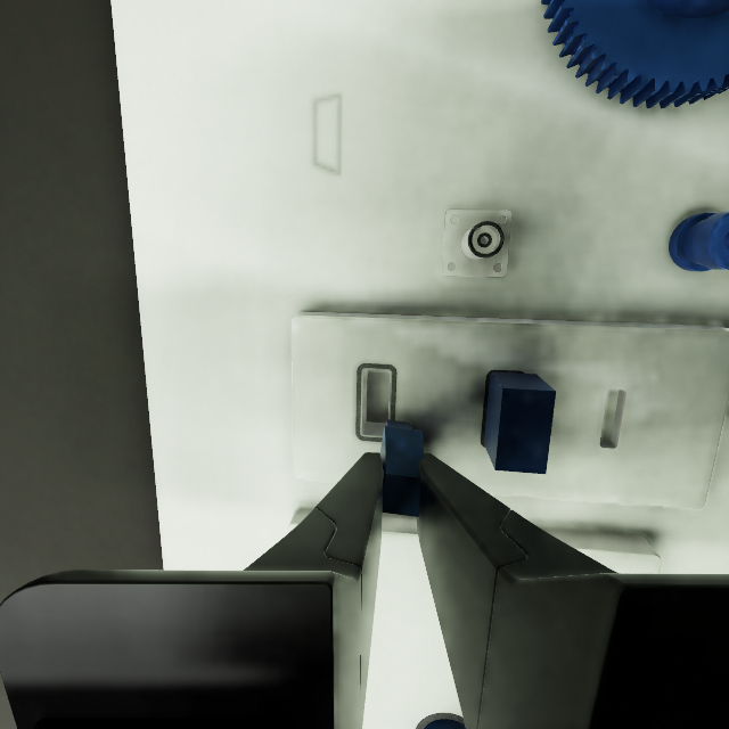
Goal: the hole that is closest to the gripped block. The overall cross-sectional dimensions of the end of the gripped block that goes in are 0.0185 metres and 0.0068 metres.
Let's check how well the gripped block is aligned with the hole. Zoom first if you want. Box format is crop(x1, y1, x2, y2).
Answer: crop(280, 340, 560, 620)
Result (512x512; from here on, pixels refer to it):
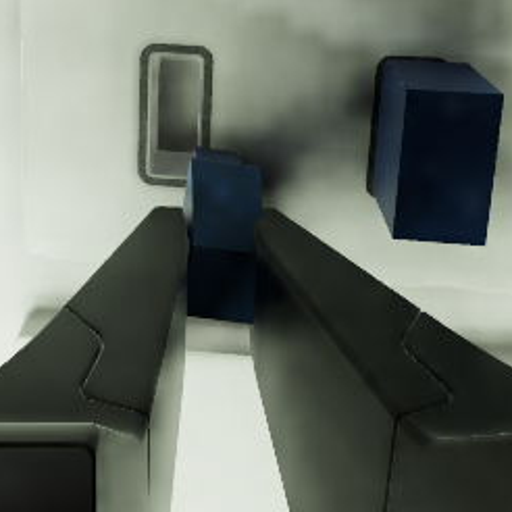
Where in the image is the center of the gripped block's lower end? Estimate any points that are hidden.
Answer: (207, 203)
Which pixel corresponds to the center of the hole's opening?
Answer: (174, 117)
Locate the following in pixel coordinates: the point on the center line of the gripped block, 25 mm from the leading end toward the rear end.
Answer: (223, 283)
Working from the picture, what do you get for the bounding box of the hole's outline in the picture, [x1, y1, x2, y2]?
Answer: [149, 55, 201, 177]
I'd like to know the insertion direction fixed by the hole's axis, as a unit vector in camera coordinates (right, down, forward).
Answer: [0.11, -0.22, 0.97]
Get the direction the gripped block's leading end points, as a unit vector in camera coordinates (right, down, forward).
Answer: [-0.01, -0.20, 0.98]
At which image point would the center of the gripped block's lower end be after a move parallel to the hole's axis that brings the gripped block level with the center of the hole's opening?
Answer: (207, 201)
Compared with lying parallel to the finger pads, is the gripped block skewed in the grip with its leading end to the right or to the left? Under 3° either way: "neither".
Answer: neither
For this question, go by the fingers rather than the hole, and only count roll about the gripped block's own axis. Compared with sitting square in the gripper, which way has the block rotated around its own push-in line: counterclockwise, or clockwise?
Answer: It has rotated clockwise, by 7 degrees.
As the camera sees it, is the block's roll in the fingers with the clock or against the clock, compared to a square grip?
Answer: with the clock
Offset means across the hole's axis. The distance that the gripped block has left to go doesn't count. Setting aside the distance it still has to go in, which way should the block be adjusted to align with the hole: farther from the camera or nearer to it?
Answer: Nearer
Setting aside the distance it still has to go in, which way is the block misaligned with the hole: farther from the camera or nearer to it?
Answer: Farther
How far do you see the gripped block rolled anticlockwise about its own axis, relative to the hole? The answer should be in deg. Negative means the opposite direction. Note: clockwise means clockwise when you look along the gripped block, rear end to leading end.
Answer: -7
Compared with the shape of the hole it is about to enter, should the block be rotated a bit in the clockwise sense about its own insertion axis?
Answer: No
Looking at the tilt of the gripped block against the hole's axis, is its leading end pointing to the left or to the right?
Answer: Left
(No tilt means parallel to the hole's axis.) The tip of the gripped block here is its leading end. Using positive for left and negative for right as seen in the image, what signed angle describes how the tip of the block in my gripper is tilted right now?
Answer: 7°
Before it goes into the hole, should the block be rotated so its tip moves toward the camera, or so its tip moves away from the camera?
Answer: It should be rotated so its tip moves toward the camera.
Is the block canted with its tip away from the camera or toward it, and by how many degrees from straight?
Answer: Tip away from the camera, 2°
